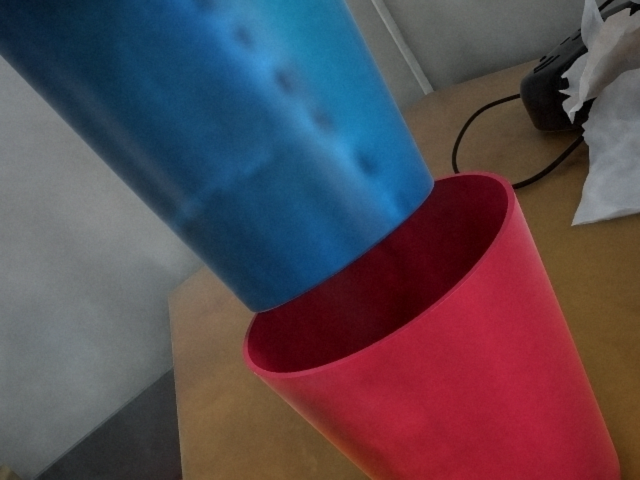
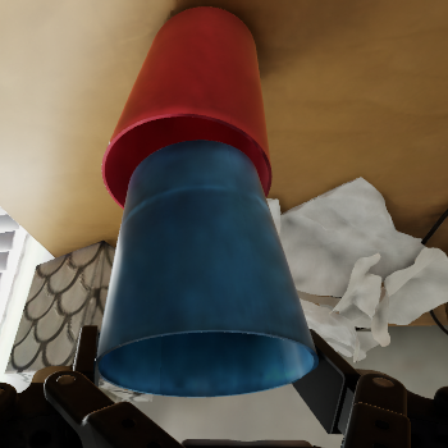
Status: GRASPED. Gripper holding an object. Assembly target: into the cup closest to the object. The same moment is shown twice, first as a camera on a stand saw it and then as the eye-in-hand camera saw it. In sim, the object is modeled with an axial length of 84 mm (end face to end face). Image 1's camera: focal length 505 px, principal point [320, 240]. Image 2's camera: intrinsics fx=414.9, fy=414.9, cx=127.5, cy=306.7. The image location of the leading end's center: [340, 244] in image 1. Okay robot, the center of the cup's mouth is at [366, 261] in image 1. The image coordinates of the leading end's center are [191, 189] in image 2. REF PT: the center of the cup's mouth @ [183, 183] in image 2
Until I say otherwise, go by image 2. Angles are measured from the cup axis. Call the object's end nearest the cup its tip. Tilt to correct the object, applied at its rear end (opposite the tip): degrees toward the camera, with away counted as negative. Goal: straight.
-2°

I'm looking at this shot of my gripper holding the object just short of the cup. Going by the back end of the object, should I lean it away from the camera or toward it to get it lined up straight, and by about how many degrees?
Away from the camera, 2°

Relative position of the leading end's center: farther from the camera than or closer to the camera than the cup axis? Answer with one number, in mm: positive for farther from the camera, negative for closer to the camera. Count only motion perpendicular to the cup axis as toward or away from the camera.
-3.7

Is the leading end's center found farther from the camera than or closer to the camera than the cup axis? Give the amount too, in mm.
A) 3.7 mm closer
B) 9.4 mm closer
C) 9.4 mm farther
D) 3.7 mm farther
A

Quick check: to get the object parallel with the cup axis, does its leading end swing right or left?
Right

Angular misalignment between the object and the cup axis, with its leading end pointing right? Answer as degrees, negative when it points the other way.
-8
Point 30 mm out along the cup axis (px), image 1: [297, 163]
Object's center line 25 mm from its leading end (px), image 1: [283, 164]
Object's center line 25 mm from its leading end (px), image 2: [194, 236]
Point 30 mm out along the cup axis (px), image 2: [175, 238]
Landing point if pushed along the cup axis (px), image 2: [193, 178]
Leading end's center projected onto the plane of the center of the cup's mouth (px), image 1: [353, 263]
